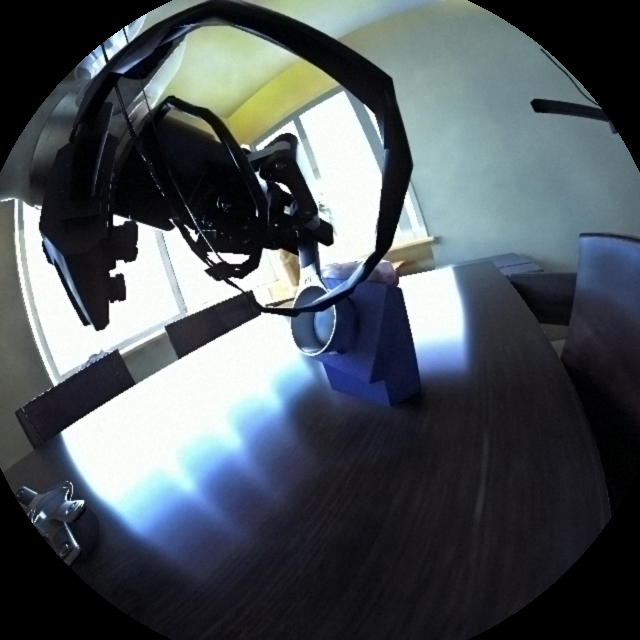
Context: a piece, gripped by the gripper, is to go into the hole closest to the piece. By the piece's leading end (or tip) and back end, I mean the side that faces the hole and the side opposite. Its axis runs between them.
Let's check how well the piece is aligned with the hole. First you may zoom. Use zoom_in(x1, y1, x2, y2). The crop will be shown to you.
zoom_in(260, 280, 400, 420)
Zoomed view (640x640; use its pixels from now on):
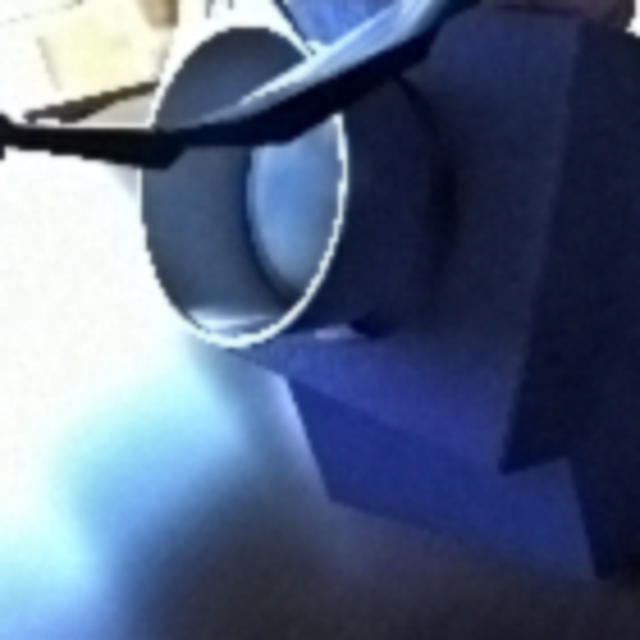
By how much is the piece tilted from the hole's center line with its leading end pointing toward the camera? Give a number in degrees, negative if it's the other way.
1
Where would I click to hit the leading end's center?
[329, 189]
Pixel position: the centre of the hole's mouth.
[344, 201]
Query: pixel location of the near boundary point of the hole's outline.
[457, 204]
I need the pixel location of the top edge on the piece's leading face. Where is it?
[335, 54]
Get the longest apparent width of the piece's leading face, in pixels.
271 px
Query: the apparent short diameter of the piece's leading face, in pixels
189 px
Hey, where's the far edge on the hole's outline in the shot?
[250, 198]
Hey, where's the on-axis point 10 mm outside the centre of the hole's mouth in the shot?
[307, 200]
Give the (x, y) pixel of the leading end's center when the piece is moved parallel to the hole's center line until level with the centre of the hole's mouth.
[337, 189]
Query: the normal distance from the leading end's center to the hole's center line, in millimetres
3.1 mm
